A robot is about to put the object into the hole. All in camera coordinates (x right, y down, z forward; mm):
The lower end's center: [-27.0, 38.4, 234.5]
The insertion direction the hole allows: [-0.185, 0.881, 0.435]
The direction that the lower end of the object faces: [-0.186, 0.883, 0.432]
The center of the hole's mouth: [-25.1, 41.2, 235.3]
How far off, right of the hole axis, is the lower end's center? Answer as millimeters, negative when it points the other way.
-2
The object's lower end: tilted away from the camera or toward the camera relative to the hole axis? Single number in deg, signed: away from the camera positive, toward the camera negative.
0
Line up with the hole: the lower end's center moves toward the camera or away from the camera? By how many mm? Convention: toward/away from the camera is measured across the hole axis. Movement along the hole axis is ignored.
toward, 1 mm
